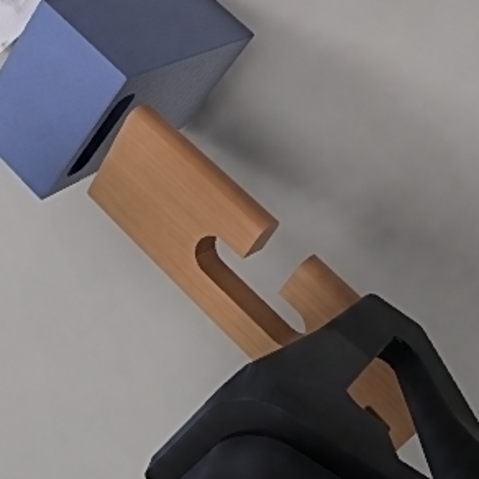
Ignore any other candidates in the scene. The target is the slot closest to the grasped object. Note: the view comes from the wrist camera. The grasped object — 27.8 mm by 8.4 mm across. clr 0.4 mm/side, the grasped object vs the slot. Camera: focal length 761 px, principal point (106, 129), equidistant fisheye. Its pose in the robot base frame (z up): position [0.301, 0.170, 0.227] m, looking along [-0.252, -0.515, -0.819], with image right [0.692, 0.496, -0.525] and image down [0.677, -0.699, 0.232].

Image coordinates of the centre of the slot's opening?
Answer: (100, 136)

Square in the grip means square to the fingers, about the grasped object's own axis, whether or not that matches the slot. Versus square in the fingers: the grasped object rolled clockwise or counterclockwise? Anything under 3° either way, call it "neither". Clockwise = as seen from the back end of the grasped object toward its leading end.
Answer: neither

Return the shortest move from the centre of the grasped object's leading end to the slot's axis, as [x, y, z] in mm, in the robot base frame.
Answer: [0.0, -4.9, -6.6]

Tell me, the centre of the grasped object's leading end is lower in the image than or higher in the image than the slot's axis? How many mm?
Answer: higher, 1 mm

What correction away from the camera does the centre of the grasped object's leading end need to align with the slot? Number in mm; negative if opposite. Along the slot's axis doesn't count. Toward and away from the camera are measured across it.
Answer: 8

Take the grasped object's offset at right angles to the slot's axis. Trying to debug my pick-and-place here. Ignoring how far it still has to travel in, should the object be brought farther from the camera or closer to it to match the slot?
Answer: Farther

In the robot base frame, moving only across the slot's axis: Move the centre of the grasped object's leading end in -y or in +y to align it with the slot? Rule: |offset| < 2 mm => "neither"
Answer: -y

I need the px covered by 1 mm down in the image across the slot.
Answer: 4.0

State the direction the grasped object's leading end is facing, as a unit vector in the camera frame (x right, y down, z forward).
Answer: [-0.64, -0.61, 0.46]

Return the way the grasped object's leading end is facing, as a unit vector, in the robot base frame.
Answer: [-0.98, -0.13, -0.18]

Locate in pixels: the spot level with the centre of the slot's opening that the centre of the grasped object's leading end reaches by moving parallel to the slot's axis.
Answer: (95, 128)

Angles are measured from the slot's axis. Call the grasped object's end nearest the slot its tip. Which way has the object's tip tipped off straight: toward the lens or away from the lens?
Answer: Away from the lens, by 13°.

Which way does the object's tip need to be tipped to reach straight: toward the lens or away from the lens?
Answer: Toward the lens, by 13°.

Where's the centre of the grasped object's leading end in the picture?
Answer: (118, 151)

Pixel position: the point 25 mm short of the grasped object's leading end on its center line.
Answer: (191, 221)
